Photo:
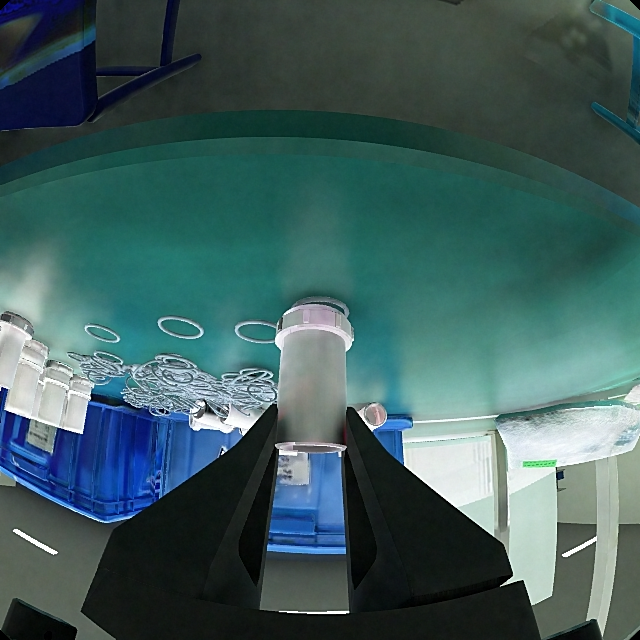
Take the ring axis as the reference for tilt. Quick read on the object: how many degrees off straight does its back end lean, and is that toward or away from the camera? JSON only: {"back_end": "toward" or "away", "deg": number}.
{"back_end": "toward", "deg": 4}
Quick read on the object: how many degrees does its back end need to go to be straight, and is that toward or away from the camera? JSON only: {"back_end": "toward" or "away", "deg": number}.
{"back_end": "away", "deg": 4}
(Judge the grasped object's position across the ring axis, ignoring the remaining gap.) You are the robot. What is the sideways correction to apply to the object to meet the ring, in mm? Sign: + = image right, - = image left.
+2.0 mm
